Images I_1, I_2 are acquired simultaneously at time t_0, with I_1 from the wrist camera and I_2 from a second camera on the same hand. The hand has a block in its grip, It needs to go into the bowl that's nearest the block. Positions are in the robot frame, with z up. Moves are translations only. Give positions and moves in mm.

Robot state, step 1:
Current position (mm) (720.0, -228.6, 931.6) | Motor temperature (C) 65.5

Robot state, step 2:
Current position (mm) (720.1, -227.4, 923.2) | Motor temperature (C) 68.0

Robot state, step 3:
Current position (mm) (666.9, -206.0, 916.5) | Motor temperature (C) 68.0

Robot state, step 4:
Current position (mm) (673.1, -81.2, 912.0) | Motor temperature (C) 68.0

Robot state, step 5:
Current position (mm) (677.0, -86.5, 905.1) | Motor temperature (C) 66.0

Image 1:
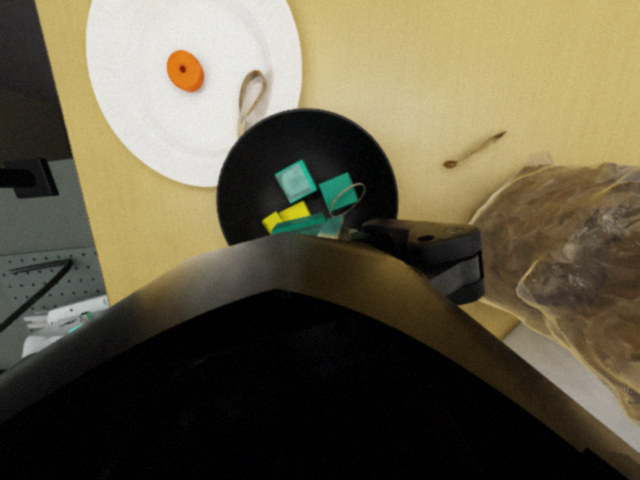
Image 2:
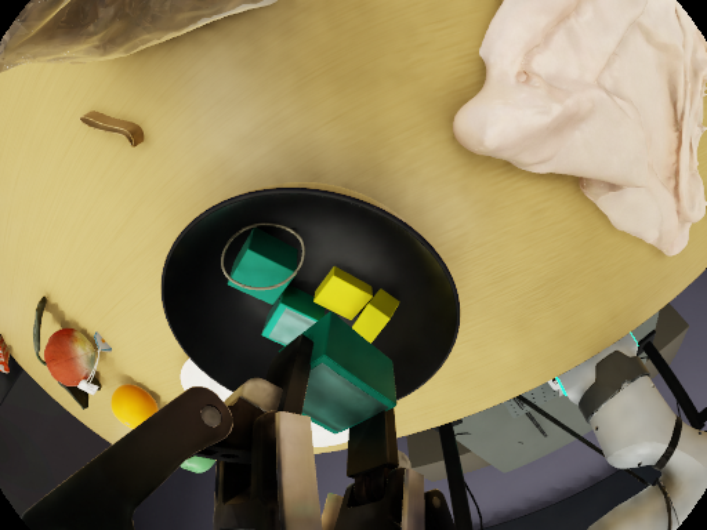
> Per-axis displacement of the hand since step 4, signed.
(3.9, -5.3, -6.9)
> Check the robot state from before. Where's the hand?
(677.0, -86.5, 905.1)
